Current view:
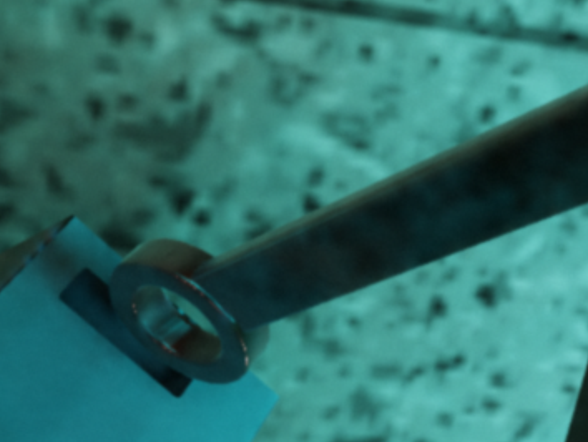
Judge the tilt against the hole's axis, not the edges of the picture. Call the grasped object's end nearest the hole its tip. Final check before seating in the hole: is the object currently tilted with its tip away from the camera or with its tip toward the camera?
It is tilted with its tip 5° away from the camera.

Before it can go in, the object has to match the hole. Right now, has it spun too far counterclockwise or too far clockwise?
clockwise

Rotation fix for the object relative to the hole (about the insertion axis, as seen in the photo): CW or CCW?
CCW
